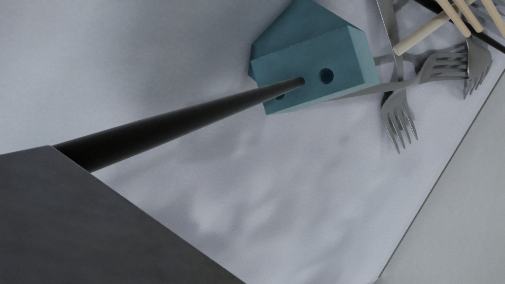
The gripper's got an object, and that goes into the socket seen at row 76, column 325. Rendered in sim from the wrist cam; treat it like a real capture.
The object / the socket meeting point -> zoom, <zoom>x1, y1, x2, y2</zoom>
<zoom>260, 50, 360, 150</zoom>
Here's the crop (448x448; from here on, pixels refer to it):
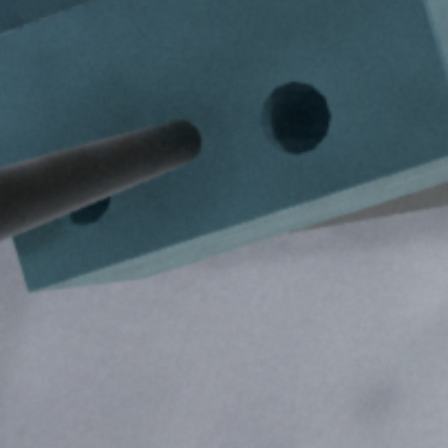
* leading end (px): [181, 141]
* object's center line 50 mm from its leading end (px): [27, 194]
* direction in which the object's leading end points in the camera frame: [0.32, -0.18, 0.93]
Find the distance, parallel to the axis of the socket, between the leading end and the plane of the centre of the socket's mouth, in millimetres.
Can't tell exactly from nearly end-on: probably 0 to 21 mm. A look from the side would settle it.
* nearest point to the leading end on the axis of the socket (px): [266, 116]
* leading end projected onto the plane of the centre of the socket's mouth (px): [213, 142]
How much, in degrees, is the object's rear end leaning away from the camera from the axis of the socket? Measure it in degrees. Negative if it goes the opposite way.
-3
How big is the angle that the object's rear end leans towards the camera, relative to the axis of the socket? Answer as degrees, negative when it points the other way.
3
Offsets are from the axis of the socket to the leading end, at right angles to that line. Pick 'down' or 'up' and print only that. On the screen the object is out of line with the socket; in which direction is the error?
down
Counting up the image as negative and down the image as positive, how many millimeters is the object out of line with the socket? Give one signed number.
+2.8 mm
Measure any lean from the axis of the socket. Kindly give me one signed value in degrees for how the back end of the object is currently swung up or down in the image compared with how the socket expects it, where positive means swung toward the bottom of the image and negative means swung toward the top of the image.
+5°
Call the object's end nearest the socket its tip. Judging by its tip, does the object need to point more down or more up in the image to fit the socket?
down
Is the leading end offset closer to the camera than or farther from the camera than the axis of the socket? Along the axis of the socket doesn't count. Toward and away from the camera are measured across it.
farther
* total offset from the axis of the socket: 8.9 mm
